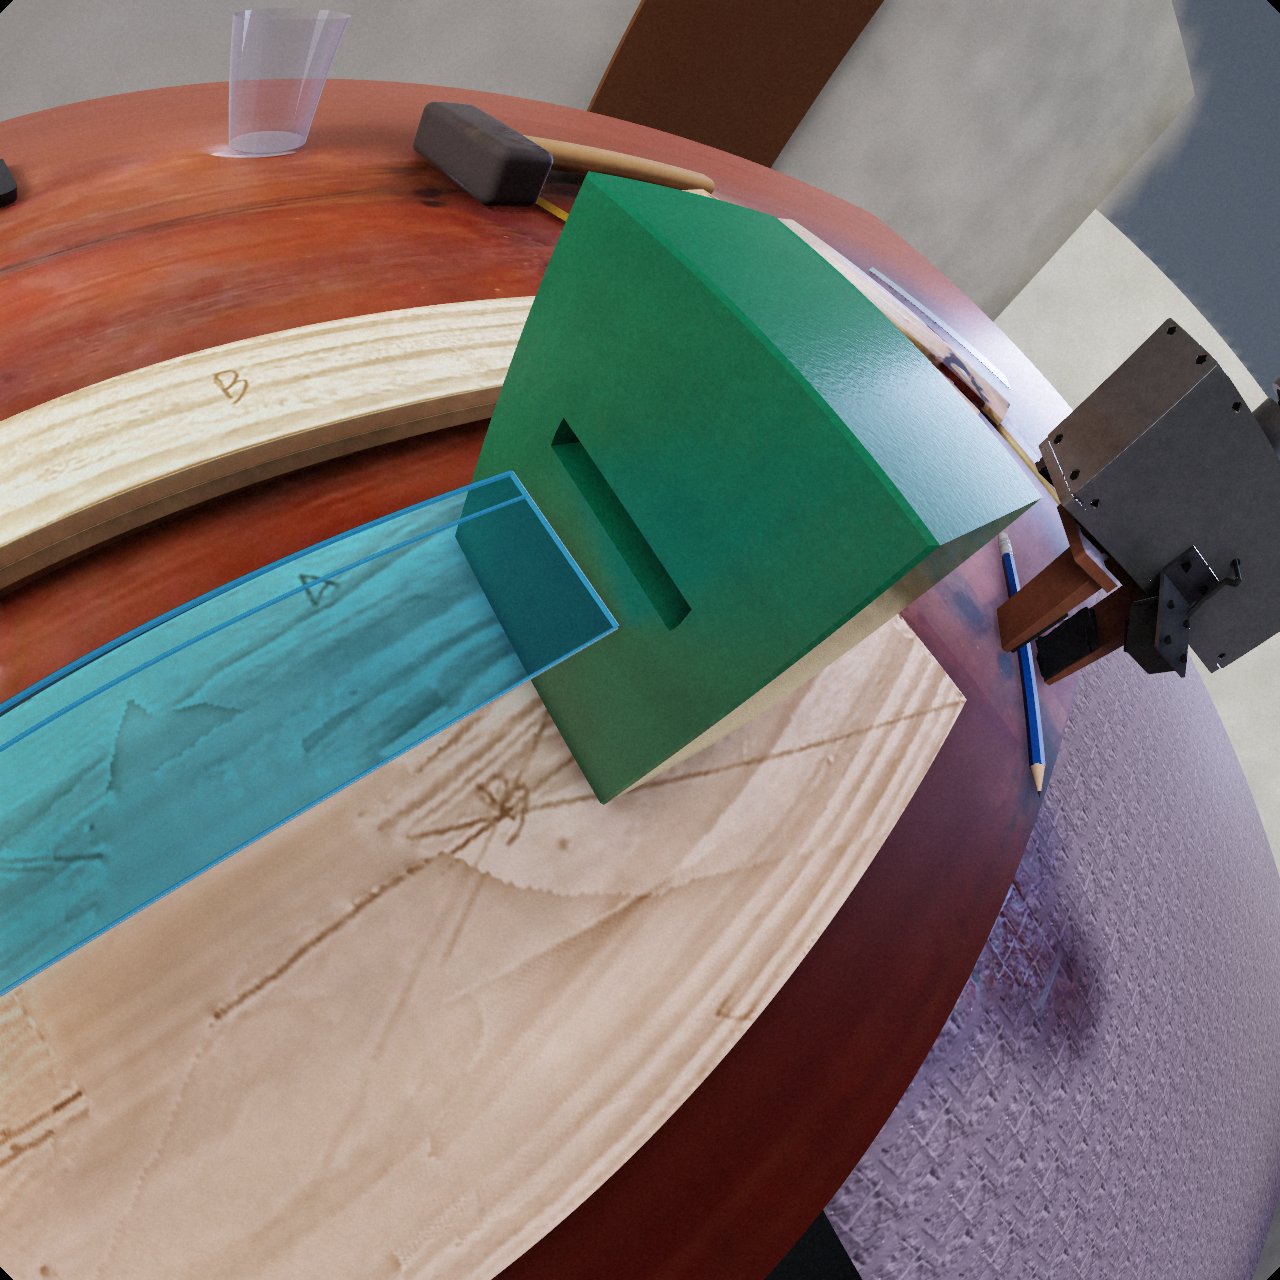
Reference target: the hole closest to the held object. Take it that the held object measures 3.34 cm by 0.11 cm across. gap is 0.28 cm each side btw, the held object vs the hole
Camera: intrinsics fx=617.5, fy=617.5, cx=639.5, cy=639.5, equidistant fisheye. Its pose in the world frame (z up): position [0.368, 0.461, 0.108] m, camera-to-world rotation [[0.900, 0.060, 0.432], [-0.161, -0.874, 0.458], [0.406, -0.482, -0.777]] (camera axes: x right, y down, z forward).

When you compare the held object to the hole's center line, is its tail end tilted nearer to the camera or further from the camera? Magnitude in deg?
nearer, 3°

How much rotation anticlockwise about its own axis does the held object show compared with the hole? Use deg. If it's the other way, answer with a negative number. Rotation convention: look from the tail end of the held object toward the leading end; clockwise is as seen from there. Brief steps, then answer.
Across its leading end, its midline runs from (512, 469) to (620, 627)
Matched to the hole, that would run from (509, 475) to (624, 622)
So it's rolled about 6° clockwise
=> -6

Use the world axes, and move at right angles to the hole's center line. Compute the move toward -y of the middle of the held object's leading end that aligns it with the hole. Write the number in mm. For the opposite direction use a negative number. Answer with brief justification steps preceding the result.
Move toward the bottom of the picture ≈ -2.3 mm, along [0.34, -0.79, -0.51]
Move further from the camera ≈ -11.4 mm, along [-0.21, 0.47, -0.86]
y: -2.3 × -0.79 + -11.4 × 0.47 = -3.5 mm
=> 3.5

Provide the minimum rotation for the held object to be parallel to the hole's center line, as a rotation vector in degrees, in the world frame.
[-1, 1, -8]

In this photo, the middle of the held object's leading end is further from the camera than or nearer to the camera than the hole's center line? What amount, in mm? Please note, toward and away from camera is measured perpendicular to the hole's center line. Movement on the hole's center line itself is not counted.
further, 11.4 mm

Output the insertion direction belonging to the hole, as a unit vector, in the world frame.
[0.92, 0.40, 0.00]

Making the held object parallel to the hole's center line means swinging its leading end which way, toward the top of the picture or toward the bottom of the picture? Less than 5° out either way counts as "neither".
down

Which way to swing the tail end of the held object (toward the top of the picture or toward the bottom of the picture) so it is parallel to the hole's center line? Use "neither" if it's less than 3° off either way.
up

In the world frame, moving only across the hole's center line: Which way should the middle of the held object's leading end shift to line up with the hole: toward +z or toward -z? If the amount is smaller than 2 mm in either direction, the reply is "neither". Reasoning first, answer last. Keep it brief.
Move toward the bottom of the picture ≈ -2.3 mm, along [0.34, -0.79, -0.51]
Move further from the camera ≈ -11.4 mm, along [-0.21, 0.47, -0.86]
z: -2.3 × -0.51 + -11.4 × -0.86 = 11.0 mm
=> +z
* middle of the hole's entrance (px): (613, 518)
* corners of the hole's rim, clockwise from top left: (562, 416), (692, 610), (670, 633), (550, 444)
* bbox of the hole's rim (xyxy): [550, 416, 692, 633]
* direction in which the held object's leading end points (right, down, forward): [0.69, -0.42, 0.59]
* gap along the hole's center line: 2.8 mm
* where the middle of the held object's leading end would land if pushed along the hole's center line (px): (577, 541)
